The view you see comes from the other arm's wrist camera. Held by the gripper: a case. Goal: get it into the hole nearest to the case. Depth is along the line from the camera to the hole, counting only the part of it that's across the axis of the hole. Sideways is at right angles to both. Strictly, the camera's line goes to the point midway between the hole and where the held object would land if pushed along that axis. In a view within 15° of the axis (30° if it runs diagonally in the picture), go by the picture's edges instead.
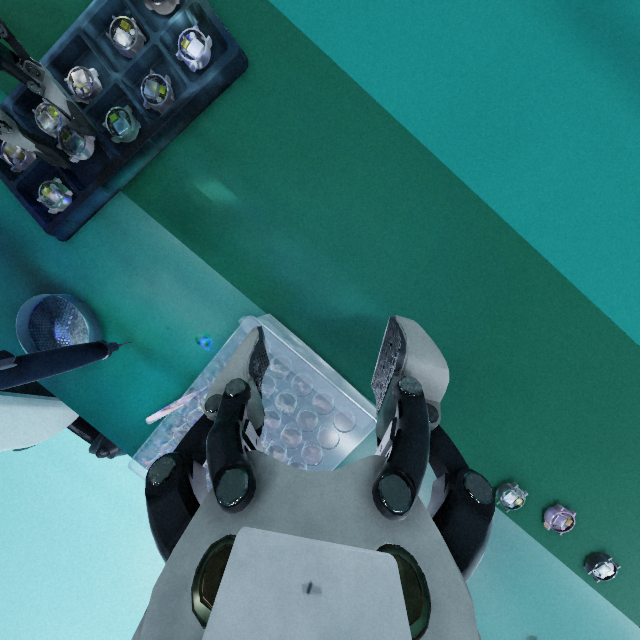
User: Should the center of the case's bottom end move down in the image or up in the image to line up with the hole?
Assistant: down
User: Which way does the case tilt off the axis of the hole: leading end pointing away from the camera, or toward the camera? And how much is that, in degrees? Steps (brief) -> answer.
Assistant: Leading end at (81, 145)
10 mm back along its center line: (71, 139)
If it were straight, that would be at (71, 139)
The difference has a component of 0.0 px away from the camera
At about 0.86 px/mm, that's 0.0 / 0.86 = 0.0 mm
Its back end leans asin(0.0 / 10) = 0° that way
Final answer: 0 deg
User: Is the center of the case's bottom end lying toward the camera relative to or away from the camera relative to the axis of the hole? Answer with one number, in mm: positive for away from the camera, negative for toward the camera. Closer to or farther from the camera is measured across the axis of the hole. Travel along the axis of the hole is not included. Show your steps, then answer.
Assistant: Leading end at (81, 145), hole at (80, 156)
Gap along the axis ≈ 7.2 mm
Pushed straight in, it lands at (88, 149)
Its miss has a component of 4.9 px toward the camera
Scale that way ≈ 0.8 px/mm
Offset = 4.9 / 0.8 = 6.1 mm
Final answer: -6.1
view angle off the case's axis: 54 deg
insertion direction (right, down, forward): [0.04, -0.12, 0.99]
